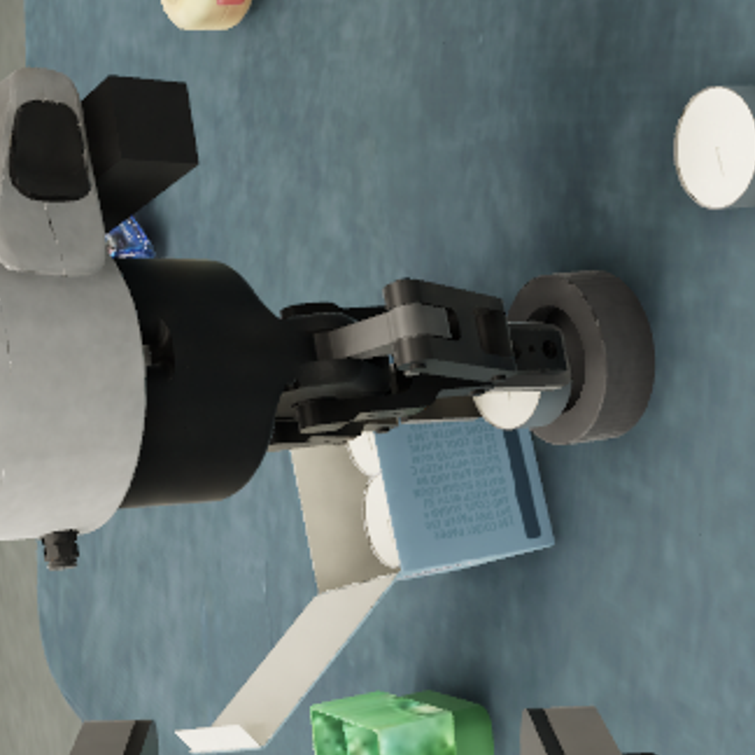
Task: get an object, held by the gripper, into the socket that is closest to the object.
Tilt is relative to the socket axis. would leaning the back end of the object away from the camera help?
yes
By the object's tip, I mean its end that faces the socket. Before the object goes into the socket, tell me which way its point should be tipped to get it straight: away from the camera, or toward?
Toward
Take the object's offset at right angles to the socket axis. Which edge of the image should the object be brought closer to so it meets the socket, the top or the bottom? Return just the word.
top
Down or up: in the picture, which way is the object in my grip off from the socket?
down
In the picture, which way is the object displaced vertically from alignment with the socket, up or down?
Down
